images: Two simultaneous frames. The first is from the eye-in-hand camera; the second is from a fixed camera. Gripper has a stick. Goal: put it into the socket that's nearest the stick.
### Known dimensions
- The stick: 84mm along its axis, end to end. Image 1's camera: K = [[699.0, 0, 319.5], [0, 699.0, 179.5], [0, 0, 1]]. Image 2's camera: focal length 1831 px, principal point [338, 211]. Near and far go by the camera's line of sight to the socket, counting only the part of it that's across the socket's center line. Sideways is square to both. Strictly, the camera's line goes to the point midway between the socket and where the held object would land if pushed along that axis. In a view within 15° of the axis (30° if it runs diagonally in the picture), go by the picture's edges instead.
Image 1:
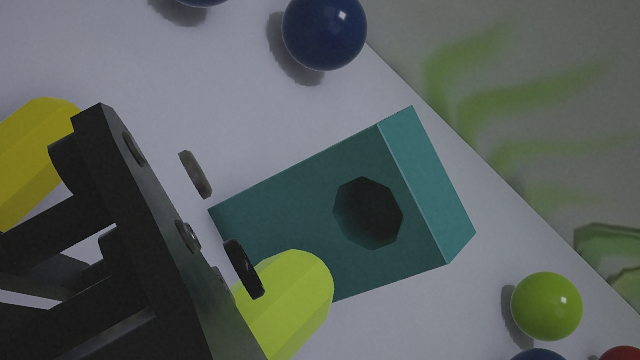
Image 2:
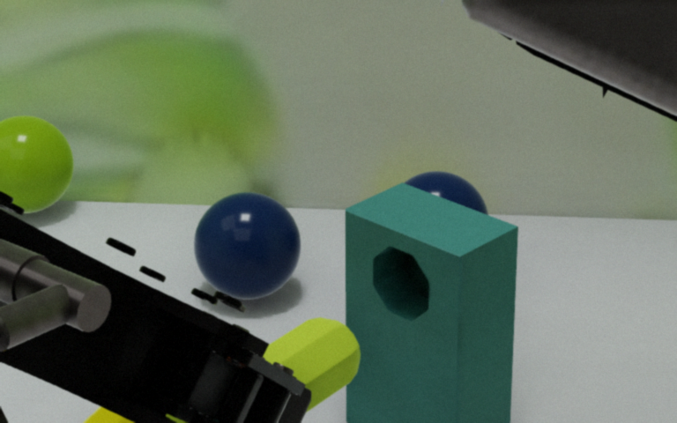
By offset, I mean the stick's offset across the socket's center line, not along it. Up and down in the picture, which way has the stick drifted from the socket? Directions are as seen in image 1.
Down

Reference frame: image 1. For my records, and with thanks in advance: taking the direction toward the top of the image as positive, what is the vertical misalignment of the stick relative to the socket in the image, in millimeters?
-3.4 mm

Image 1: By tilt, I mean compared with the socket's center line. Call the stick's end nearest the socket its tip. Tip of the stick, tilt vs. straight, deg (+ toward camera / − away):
3°

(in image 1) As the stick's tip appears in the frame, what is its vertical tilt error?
Tip tilted up

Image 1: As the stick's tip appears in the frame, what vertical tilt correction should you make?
Tip tilted down

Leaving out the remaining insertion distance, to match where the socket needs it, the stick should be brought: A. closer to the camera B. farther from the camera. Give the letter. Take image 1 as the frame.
A

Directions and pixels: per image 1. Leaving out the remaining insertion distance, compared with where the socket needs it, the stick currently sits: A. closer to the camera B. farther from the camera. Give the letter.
B

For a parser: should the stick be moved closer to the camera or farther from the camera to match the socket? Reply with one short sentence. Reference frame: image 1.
It should be moved closer to the camera.
